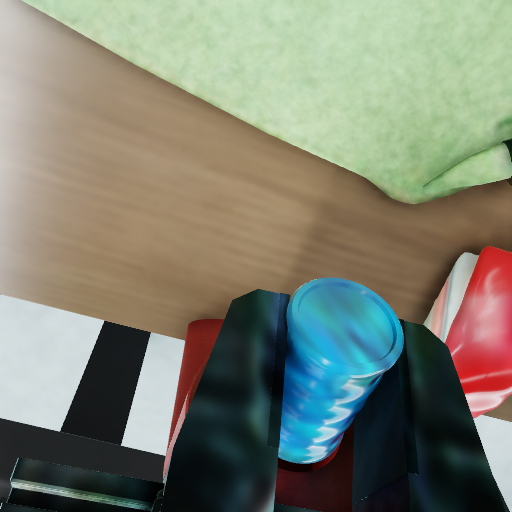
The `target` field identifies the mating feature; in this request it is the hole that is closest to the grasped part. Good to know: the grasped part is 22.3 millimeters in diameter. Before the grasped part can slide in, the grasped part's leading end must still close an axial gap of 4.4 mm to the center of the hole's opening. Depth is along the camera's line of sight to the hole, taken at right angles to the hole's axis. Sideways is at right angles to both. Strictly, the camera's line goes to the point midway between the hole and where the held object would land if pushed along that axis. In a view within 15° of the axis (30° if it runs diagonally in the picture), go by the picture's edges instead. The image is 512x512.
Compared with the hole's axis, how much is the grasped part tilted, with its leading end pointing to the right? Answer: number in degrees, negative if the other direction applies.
2

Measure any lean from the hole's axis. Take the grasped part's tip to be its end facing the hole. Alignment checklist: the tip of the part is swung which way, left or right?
right

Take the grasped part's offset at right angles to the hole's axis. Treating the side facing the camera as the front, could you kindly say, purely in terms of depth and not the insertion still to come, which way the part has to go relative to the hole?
Toward the back

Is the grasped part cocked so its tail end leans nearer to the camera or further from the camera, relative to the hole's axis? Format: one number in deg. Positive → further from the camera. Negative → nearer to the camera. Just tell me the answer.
0

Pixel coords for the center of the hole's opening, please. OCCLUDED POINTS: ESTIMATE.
(291, 419)

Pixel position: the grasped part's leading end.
(294, 417)

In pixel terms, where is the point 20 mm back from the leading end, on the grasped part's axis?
(322, 366)

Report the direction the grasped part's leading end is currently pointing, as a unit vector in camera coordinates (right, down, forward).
[-0.23, 0.70, 0.67]

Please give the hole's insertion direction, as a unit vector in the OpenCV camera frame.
[-0.26, 0.68, 0.68]

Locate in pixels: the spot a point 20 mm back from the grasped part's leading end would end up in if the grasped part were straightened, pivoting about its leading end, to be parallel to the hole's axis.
(325, 369)

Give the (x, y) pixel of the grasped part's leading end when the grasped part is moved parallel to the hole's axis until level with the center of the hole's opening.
(289, 426)

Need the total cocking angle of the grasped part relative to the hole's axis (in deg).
2
